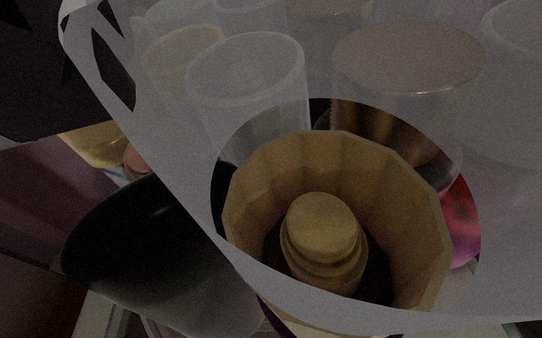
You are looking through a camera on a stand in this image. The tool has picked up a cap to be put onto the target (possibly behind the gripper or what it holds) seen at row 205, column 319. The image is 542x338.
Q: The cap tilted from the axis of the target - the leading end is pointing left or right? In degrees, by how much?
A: 4.3° left
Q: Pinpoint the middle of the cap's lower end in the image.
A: (324, 181)
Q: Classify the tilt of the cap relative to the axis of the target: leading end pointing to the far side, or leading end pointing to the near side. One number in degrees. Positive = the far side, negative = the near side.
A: 2.3
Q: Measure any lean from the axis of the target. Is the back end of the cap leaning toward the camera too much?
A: Yes
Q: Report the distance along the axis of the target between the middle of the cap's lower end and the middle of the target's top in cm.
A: 0.4 cm
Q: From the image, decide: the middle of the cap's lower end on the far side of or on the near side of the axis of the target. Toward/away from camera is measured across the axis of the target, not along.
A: far side
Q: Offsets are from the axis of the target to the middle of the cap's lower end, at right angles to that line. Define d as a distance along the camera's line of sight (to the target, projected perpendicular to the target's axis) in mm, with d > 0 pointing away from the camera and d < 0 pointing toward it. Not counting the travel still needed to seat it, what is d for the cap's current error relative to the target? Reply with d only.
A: 3
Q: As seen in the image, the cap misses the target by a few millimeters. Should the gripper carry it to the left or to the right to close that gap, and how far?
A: To the left, 1 mm
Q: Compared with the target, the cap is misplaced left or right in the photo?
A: Right
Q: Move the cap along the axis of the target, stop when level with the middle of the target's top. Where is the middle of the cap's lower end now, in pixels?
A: (324, 190)
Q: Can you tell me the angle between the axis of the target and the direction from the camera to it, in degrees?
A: 25.3
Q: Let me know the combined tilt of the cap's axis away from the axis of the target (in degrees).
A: 4.9
